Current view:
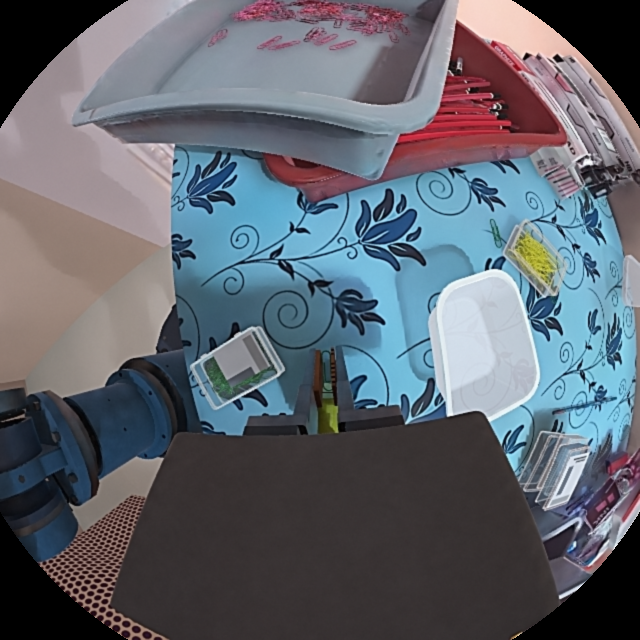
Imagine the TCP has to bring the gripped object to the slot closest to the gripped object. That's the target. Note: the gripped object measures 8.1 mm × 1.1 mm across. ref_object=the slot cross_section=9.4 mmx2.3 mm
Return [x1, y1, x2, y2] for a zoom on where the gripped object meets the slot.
[270, 330, 370, 430]
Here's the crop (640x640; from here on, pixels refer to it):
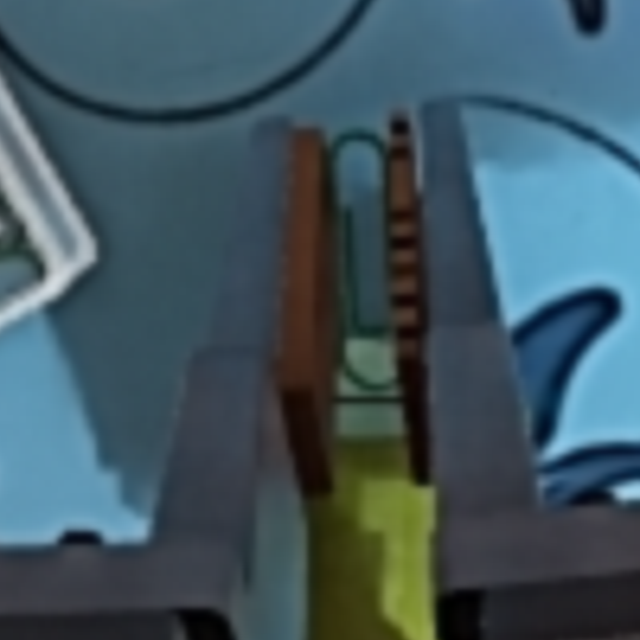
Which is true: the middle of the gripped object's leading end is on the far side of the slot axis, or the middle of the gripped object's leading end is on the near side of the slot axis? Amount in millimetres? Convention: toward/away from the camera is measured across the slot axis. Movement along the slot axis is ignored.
Unclear from this view: probably between 7.0 mm to the near side and 4.0 mm to the far side. A closer look or another angle would help.
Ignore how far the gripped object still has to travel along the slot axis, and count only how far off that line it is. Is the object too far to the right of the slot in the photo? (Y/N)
Y
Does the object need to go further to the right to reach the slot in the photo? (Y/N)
N
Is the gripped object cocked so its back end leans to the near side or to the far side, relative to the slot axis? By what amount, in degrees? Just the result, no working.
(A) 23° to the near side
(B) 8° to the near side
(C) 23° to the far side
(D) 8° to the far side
B
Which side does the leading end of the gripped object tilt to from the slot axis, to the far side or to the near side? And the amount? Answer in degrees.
Far side, 8°
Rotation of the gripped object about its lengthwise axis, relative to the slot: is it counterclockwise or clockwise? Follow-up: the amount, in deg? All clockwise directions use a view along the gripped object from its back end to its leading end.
Unclear from this view: somewhere between 18° clockwise and 22° counterclockwise. A closer look or another angle would help.
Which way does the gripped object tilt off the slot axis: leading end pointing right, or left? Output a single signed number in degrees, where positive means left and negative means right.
-3
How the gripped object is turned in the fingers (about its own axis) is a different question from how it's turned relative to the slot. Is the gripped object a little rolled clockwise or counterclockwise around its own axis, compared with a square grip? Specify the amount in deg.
Unclear from this view: probably between 33° clockwise and 7° counterclockwise. I'd look again from closer, or from another side.
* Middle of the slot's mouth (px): [360, 400]
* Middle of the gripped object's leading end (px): [377, 392]
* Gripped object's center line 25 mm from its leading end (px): [365, 169]
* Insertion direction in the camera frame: [0.00, 1.00, -0.01]
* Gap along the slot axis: 1.4 mm
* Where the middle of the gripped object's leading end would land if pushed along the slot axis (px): [377, 405]
